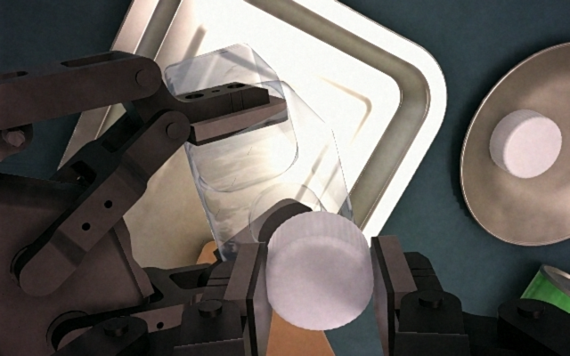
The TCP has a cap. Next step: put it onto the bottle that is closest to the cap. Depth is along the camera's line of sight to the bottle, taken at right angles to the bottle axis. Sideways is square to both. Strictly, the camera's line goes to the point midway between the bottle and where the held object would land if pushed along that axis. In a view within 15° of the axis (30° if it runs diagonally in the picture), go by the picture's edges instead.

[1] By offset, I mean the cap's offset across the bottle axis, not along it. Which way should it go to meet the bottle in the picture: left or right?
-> Left
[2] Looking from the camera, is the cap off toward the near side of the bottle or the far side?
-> Far side
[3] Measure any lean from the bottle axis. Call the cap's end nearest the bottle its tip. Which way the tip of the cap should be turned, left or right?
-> It should be turned to the left.
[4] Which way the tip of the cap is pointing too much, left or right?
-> It points too much to the right.
